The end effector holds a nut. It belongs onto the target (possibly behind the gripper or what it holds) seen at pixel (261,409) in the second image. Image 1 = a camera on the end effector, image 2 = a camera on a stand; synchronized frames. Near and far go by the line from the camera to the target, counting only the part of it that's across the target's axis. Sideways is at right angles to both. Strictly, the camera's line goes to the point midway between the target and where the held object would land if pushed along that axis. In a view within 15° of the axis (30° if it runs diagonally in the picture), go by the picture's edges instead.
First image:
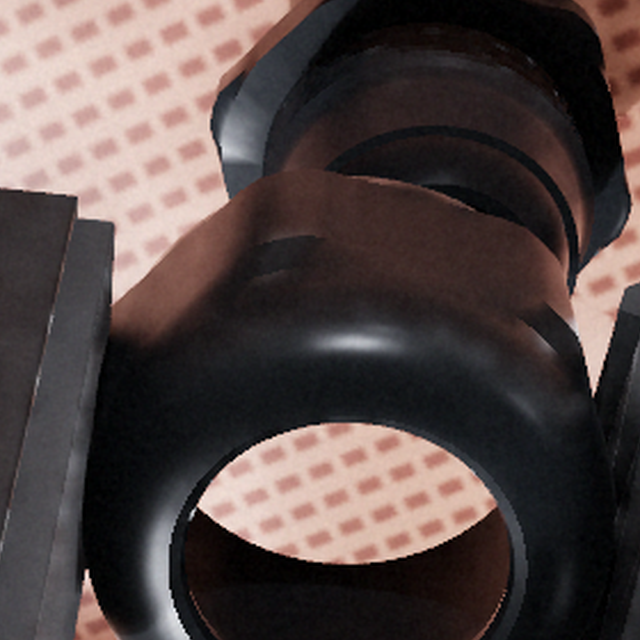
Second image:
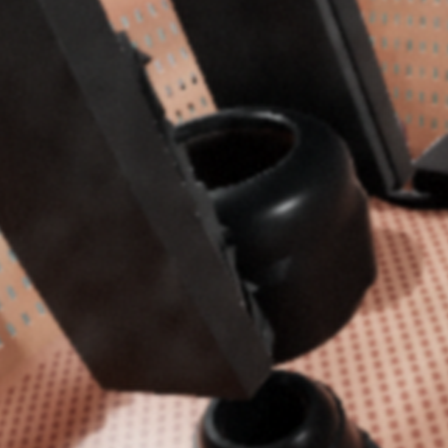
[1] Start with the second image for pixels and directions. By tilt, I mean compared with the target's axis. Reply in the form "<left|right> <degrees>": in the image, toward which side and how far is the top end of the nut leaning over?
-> right 2

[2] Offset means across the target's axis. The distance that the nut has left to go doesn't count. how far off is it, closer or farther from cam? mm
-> farther, 6 mm

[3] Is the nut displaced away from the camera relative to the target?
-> Yes

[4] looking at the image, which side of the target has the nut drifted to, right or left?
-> right
